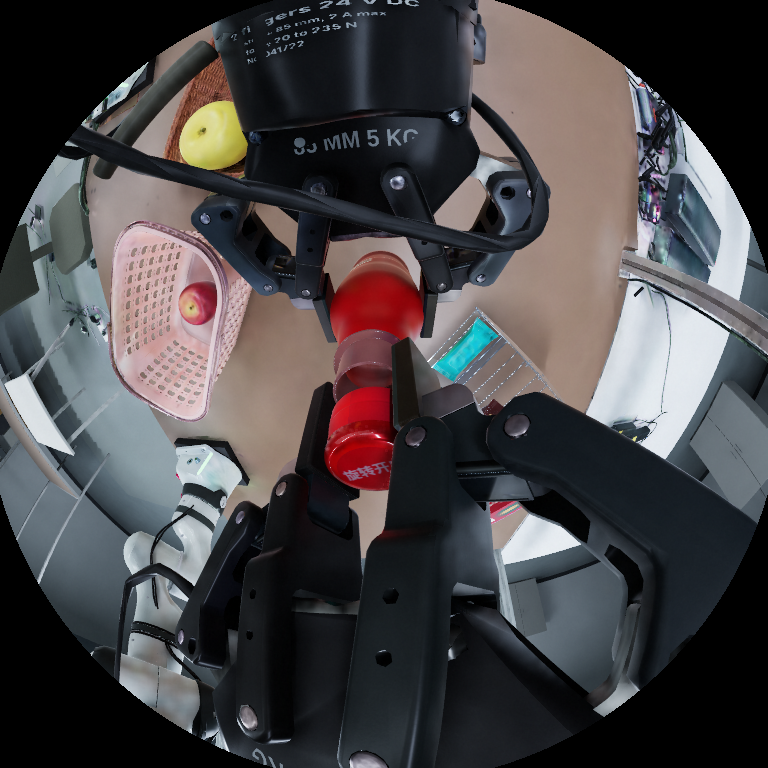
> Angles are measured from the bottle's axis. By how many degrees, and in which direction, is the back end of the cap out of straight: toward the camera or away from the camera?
3.9°, away from the camera

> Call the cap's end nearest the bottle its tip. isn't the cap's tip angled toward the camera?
yes

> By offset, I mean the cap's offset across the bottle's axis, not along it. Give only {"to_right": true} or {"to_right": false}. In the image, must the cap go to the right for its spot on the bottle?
{"to_right": false}

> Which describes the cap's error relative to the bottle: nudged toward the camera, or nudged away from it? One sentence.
It's nudged away from the camera.

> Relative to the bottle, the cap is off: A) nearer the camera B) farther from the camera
B

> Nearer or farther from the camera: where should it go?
nearer
